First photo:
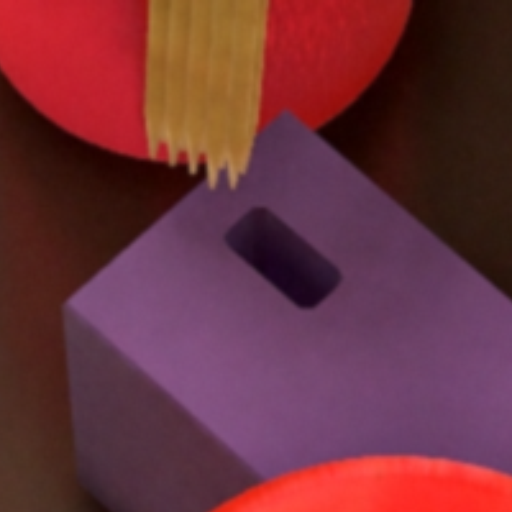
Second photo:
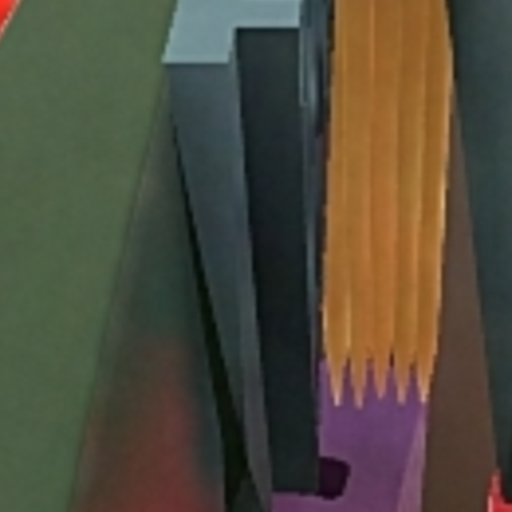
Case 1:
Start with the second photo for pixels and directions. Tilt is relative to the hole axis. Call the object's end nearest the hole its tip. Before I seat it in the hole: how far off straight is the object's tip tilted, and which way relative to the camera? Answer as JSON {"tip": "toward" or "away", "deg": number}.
{"tip": "away", "deg": 4}
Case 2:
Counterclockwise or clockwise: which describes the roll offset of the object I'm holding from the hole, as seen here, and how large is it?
Counterclockwise, 17°.
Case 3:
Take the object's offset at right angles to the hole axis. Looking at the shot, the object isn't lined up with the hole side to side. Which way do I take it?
Left
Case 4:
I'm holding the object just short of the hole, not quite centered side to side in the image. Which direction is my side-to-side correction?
Leftward.
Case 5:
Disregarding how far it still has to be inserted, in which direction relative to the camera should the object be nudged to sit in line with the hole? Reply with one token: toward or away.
toward
